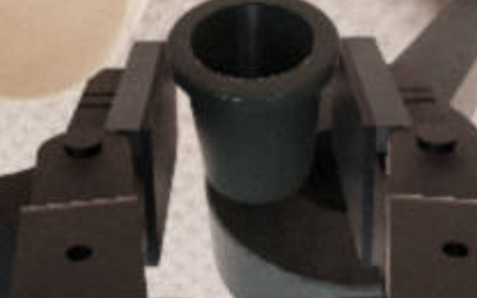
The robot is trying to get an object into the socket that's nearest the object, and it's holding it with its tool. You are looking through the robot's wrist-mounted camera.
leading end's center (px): [257, 165]
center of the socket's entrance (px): [351, 167]
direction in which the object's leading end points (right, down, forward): [0.06, 0.82, 0.56]
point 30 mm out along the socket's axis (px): [350, 42]
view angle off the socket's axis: 46°
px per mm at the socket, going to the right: 5.2
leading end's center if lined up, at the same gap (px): [351, 145]
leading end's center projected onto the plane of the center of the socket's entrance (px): [259, 187]

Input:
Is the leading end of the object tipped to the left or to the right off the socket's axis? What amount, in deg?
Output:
left, 2°

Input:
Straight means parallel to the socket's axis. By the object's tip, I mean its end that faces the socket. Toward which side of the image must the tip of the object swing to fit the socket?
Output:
Right

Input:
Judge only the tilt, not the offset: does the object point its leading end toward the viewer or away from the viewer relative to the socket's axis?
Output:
away

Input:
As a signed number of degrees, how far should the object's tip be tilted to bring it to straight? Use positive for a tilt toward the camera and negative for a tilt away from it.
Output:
+2°

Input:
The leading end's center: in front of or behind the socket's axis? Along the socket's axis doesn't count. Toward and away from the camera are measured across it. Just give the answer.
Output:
in front

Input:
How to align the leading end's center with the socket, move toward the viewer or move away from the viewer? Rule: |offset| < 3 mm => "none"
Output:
away
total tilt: 3°
